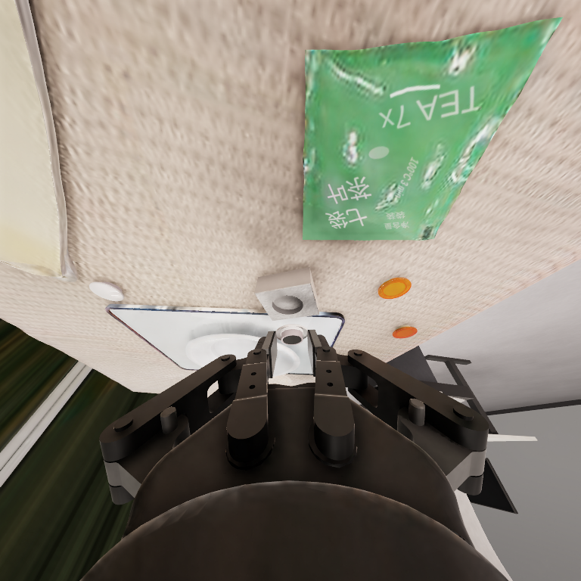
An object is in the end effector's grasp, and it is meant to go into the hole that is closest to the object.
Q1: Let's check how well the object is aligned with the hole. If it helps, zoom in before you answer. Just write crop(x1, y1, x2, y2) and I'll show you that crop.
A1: crop(260, 270, 360, 370)
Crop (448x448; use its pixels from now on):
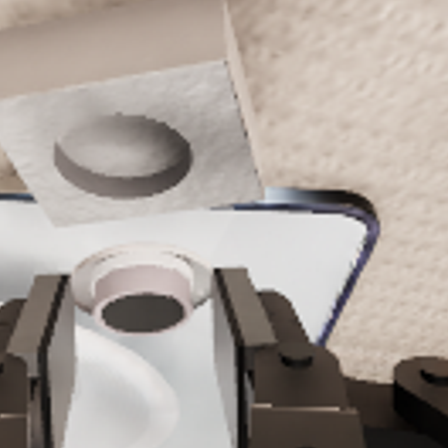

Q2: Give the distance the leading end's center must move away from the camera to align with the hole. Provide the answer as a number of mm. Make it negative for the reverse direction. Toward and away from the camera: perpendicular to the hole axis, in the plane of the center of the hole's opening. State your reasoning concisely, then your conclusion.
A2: Leading end at (140, 264), hole at (122, 159)
Gap along the axis ≈ 22.6 mm
Pushed straight in, it lands at (143, 174)
Its miss has a component of 14.6 px away from the camera
Scale that way ≈ 2.75 px/mm
Offset = 14.6 / 2.75 = 5.3 mm
So: -5.3

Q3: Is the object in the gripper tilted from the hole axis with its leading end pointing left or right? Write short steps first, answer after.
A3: Leading end at (140, 264)
10 mm back along its center line: (142, 310)
If it were straight, that would be at (139, 310)
The difference has a component of 3.4 px right
At about 5.16 px/mm, that's 3.4 / 5.16 = 0.7 mm
Its rear end leans asin(0.7 / 10) = 4° that way, so its leading end points left
So: Left
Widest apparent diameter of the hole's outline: 139 px
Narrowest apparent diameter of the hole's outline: 85 px
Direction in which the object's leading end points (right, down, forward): [-0.04, -0.73, 0.68]
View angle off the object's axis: 60°
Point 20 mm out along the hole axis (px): (118, 238)
